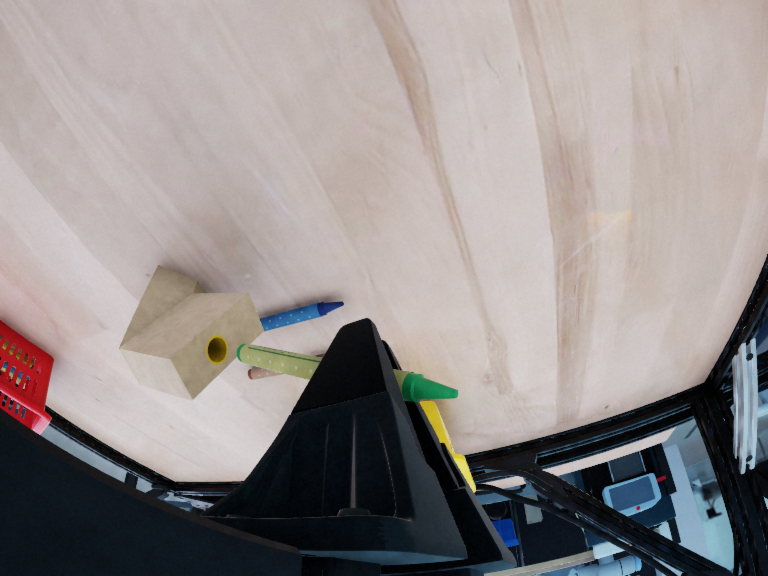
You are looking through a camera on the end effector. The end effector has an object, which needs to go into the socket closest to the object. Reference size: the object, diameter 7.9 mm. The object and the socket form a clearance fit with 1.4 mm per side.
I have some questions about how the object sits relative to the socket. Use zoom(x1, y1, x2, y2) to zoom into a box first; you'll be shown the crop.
zoom(180, 290, 310, 420)
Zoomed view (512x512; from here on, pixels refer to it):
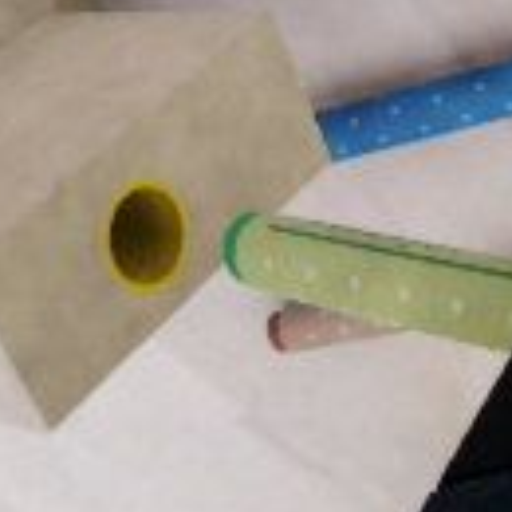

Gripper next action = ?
Tilt the object's tail end 4° toward the top of the picture and 11° away from the viewer, pivoting on its leading end. Then slide it straight in.

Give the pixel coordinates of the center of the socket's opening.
(147, 236)

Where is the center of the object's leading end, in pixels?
(252, 247)

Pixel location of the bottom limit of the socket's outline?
(142, 286)

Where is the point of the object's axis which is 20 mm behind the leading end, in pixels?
(370, 275)

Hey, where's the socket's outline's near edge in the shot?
(109, 231)

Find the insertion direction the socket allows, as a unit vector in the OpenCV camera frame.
[-0.91, 0.02, 0.42]

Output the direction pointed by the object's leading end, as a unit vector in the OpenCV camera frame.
[-0.80, 0.00, 0.60]

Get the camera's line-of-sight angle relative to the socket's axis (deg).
41°

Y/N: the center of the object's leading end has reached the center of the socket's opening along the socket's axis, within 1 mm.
No

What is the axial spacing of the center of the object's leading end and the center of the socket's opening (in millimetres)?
16.5 mm

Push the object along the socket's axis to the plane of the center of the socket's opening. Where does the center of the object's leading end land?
(147, 234)

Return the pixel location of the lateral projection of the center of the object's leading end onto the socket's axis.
(252, 249)
